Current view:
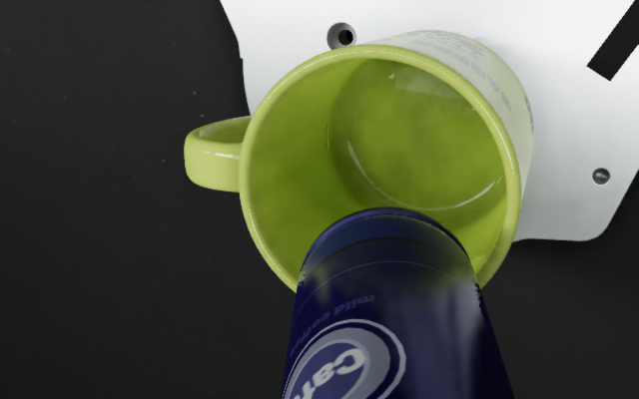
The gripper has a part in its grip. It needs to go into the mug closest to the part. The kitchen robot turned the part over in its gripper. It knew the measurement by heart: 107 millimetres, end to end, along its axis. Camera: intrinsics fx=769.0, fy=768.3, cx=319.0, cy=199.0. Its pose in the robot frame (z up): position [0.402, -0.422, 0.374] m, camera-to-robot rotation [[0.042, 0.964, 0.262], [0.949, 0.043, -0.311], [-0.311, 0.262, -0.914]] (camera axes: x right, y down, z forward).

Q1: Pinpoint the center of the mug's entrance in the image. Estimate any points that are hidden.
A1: [370, 192]

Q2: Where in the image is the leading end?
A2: [385, 286]

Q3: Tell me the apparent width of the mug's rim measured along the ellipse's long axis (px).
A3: 269 px

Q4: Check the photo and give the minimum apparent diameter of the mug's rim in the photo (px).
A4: 251 px

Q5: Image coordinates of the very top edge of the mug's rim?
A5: [372, 56]

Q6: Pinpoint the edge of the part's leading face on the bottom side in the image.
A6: [383, 361]

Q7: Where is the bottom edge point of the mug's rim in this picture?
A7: [367, 316]

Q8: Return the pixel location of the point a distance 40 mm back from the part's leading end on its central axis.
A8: [392, 366]

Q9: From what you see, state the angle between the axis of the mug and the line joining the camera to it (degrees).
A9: 21 degrees

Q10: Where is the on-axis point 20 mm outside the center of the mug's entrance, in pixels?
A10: [351, 211]

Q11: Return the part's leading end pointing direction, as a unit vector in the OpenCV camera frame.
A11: [0.04, -0.37, 0.93]

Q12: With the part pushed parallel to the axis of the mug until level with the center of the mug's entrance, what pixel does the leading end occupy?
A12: [394, 273]

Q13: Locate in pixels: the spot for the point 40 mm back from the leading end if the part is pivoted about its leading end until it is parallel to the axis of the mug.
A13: [347, 347]

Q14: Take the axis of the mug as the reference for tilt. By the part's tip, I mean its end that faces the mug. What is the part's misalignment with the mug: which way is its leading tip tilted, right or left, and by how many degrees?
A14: Left, 16 degrees

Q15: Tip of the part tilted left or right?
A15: Left

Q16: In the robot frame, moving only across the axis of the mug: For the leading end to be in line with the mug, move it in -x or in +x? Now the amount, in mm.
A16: -x, 25 mm

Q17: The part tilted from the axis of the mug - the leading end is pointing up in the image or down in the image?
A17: up

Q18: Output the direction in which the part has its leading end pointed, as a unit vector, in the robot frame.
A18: [-0.11, -0.26, -0.96]

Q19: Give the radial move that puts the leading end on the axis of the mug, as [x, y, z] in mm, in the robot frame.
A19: [-24.7, -6.8, 0.0]

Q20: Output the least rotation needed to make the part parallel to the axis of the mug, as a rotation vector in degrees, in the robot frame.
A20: [15, -6, 0]

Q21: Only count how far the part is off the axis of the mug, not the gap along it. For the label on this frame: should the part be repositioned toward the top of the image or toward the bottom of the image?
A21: Top
